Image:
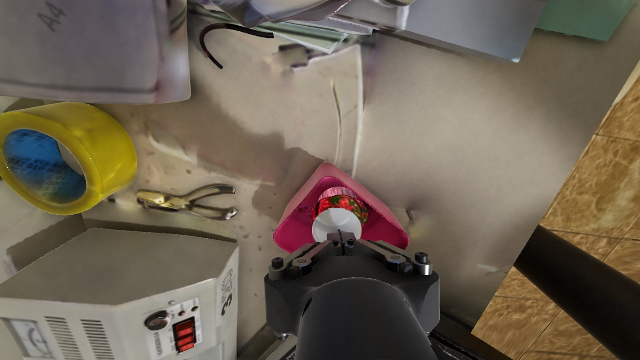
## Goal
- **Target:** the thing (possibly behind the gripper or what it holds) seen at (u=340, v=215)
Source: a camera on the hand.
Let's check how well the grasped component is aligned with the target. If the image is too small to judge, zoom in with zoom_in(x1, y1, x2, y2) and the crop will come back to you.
zoom_in(300, 170, 400, 270)
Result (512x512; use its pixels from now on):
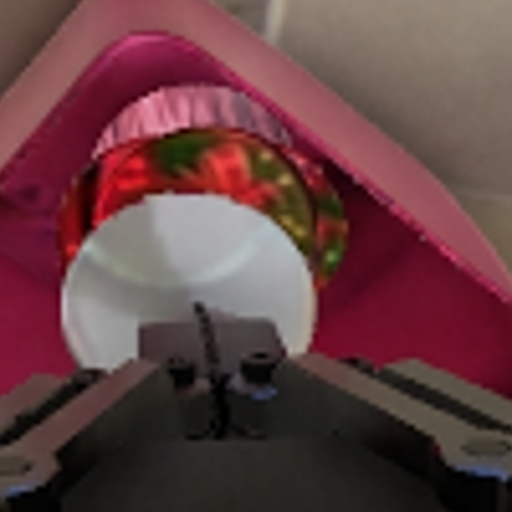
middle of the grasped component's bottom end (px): (187, 308)
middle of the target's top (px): (206, 231)
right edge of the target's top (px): (319, 214)
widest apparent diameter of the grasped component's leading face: 252 px
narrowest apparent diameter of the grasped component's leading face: 227 px
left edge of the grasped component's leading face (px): (63, 326)
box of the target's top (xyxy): [92, 131, 318, 324]
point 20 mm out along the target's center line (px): (215, 280)
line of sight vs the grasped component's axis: 28°
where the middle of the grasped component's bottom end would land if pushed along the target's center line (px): (176, 231)

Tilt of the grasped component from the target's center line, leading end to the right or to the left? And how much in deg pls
right, 1°

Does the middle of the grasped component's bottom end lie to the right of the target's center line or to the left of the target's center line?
left

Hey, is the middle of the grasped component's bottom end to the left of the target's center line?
yes

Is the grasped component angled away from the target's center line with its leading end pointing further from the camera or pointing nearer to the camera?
further

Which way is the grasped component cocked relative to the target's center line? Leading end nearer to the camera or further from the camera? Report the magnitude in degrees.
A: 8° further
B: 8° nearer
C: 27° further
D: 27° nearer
A
